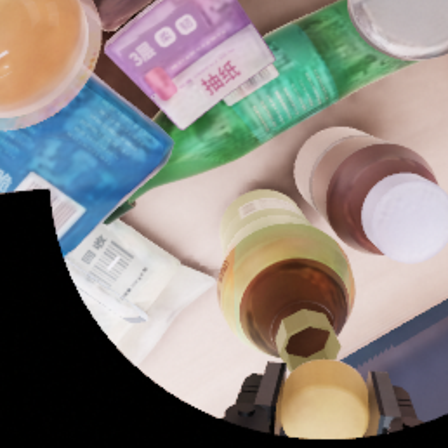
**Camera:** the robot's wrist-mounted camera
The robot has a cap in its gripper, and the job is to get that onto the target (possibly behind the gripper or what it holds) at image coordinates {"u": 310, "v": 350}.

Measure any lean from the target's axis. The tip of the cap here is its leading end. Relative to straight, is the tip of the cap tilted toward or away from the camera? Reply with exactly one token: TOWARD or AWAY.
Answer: AWAY
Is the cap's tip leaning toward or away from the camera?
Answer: It's leaning away from the camera.
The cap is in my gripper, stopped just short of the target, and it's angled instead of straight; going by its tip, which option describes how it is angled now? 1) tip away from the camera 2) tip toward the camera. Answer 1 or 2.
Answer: 1
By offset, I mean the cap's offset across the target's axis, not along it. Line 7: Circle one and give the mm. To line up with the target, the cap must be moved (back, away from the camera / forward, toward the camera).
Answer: Forward, toward the camera, 1.5 mm
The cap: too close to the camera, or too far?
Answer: Too far
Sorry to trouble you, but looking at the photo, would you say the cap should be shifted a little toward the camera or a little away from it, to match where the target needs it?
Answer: toward
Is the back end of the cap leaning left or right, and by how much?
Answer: Left, 13°
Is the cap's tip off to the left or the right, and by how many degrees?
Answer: The right, 13°
